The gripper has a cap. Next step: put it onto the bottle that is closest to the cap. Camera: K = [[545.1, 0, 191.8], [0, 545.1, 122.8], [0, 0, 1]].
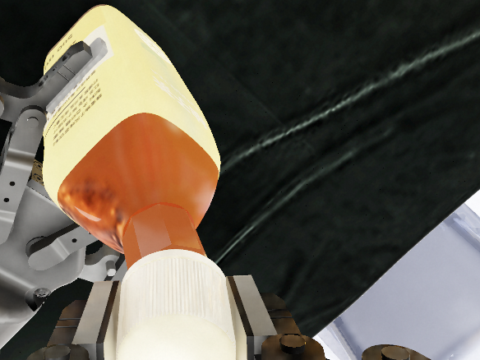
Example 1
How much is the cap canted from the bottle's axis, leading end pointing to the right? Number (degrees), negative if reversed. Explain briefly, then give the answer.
Leading end at (175, 291)
20 mm back along its center line: (176, 345)
If it were straight, that would be at (192, 346)
The difference has a component of 14.6 px to the left
At about 4.0 px/mm, that's 14.6 / 4.0 = 3.6 mm
Its rear end leans asin(3.6 / 20) = 10° that way, so its leading end points to the right
=> 10

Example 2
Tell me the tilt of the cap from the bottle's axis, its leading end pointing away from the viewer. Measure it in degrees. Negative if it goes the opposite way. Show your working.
Leading end at (175, 291)
20 mm back along its center line: (176, 345)
If it were straight, that would be at (192, 346)
The difference has a component of 4.9 px toward the viewer
At about 2.77 px/mm, that's 4.9 / 2.77 = 1.8 mm
Its rear end leans asin(1.8 / 20) = 5° that way, so its leading end points away from the viewer
=> 5

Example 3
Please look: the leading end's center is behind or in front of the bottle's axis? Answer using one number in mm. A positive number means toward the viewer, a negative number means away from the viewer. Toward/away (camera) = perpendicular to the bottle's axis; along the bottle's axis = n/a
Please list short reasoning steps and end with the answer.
Leading end at (175, 291), bottle at (172, 277)
Gap along the axis ≈ 6.2 mm
Pushed straight on, it lands at (170, 277)
Its miss has a component of 1.4 px toward the viewer
Scale that way ≈ 2.56 px/mm
Offset = 1.4 / 2.56 = 0.5 mm
=> 0.5
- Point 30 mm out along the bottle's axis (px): (198, 358)
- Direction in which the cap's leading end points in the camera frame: [-0.05, -0.39, 0.92]
